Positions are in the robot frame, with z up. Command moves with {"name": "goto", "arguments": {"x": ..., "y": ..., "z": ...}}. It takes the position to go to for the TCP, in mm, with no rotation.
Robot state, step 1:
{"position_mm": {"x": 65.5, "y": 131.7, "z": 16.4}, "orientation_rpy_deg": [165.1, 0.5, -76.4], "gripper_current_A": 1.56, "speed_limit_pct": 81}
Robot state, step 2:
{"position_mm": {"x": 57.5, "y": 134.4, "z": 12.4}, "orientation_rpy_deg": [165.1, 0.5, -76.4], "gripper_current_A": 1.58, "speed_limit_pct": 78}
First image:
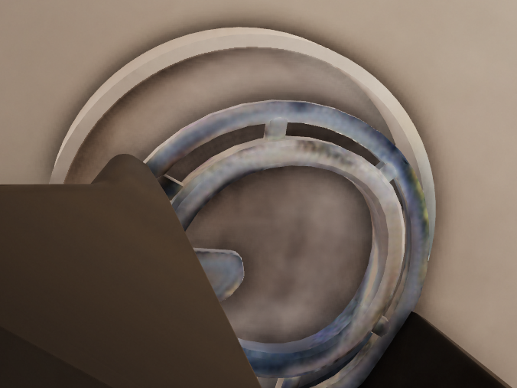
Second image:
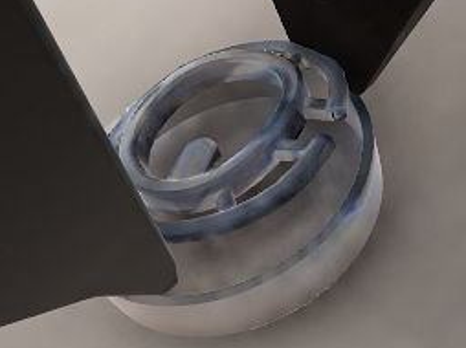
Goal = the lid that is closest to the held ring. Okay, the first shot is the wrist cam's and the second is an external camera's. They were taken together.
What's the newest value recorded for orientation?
[165.1, 0.5, -76.4]
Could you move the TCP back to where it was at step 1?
{"name": "goto", "arguments": {"x": 65.5, "y": 131.7, "z": 16.4}}
